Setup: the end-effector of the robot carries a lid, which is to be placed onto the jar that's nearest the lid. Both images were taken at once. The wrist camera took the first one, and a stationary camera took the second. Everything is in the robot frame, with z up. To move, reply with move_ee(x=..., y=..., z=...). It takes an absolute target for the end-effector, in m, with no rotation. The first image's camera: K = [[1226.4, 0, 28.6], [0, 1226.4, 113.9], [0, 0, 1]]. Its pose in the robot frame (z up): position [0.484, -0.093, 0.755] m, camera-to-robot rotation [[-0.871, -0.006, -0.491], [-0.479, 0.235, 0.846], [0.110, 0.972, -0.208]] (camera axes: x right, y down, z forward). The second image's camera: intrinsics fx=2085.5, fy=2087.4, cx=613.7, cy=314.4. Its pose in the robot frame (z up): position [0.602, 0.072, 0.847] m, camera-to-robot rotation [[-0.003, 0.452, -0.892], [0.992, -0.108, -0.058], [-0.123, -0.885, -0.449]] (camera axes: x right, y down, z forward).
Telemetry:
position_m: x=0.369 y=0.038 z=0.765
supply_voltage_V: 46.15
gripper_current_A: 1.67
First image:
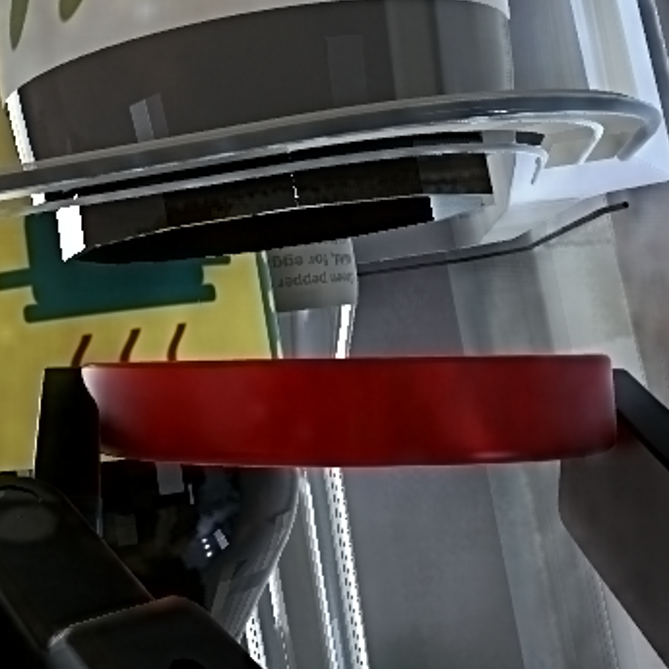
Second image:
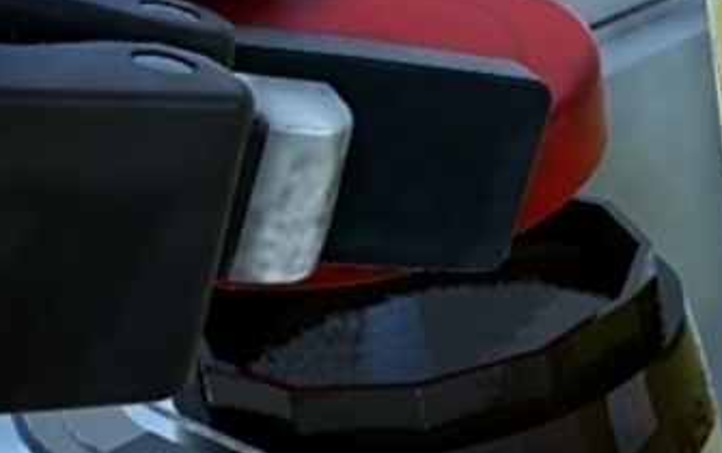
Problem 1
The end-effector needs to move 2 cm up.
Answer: move_ee(x=0.369, y=0.038, z=0.785)
